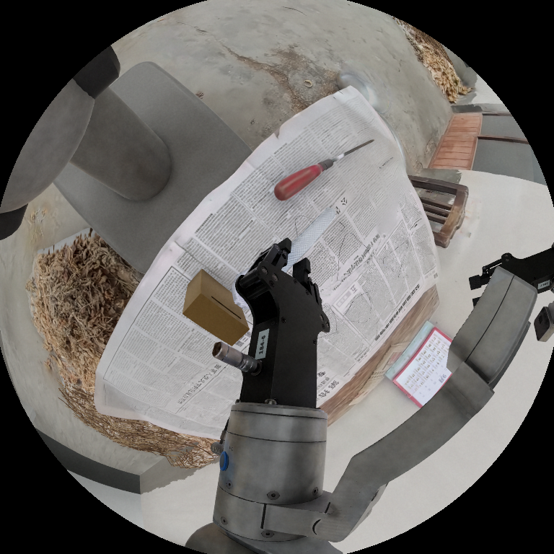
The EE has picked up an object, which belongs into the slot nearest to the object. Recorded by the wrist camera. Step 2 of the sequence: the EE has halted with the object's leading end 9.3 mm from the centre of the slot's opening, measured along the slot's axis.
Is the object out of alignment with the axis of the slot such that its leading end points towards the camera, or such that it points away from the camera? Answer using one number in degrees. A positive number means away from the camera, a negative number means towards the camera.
+6

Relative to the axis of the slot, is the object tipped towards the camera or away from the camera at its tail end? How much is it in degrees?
Towards, 6°

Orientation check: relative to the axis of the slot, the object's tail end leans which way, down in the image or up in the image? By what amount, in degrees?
0°

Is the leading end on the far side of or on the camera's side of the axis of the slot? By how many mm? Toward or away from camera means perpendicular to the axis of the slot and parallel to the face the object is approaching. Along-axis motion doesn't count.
Unclear from this view: probably between 5.0 mm to the camera's side and 11.0 mm to the far side. I'd look again from closer, or from another side.
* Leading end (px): [238, 306]
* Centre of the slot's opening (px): [226, 308]
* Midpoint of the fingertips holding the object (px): [292, 255]
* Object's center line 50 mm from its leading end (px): [270, 274]
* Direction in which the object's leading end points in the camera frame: [-0.71, 0.70, 0.12]
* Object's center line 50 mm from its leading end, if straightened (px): [270, 273]
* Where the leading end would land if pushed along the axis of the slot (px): [233, 311]
